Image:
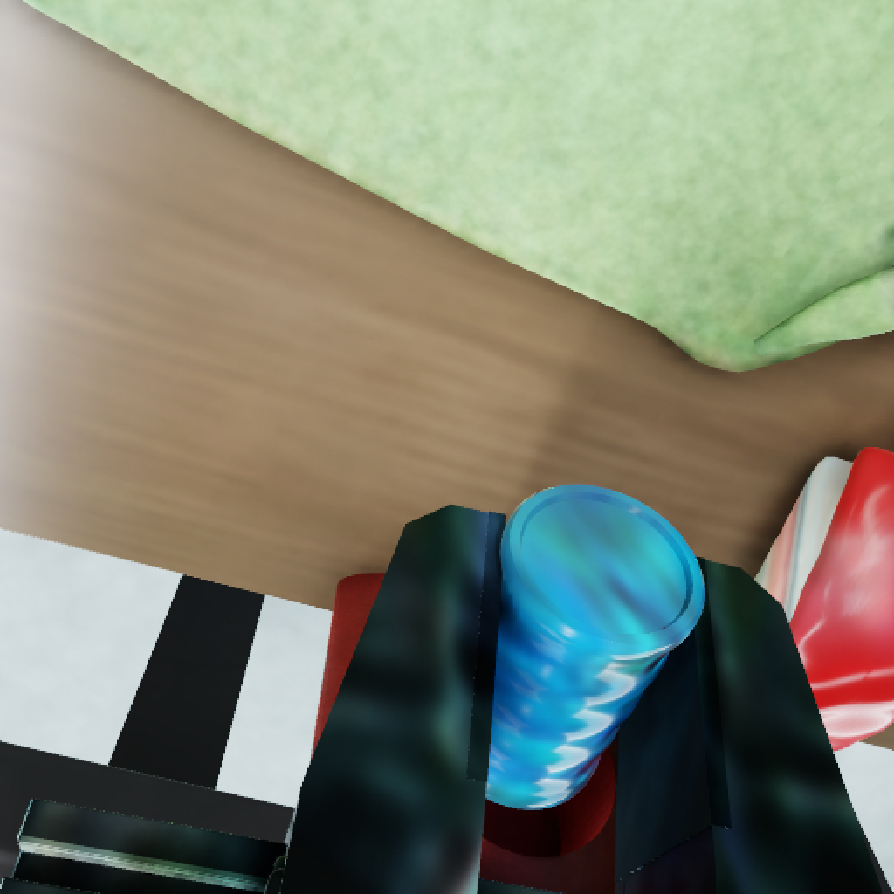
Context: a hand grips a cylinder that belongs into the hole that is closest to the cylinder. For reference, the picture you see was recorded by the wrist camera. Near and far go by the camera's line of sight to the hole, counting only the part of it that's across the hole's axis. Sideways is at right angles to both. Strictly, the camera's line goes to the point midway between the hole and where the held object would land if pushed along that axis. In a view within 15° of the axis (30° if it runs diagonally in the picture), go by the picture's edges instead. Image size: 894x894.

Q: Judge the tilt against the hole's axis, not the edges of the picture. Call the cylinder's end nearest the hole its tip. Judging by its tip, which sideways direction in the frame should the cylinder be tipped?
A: Left

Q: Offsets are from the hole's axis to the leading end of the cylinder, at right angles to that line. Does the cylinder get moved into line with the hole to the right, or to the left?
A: right

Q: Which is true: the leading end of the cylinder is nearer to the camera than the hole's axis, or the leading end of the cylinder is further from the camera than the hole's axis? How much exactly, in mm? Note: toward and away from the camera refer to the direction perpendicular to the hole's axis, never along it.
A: 0 mm

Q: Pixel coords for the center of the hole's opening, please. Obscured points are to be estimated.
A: (526, 761)

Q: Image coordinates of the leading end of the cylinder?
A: (515, 729)

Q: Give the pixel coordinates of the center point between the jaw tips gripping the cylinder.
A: (570, 559)

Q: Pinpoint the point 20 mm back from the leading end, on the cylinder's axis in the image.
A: (562, 640)

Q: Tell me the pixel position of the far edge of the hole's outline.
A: (567, 697)

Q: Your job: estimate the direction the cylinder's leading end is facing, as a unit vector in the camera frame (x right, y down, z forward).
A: [-0.23, 0.70, 0.67]

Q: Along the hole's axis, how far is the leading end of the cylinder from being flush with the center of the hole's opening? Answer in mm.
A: 4 mm

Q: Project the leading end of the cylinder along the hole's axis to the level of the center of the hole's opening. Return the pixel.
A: (504, 745)

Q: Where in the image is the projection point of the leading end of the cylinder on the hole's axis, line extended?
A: (537, 745)

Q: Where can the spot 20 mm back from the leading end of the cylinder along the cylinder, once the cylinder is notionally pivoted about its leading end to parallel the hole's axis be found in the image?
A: (568, 645)
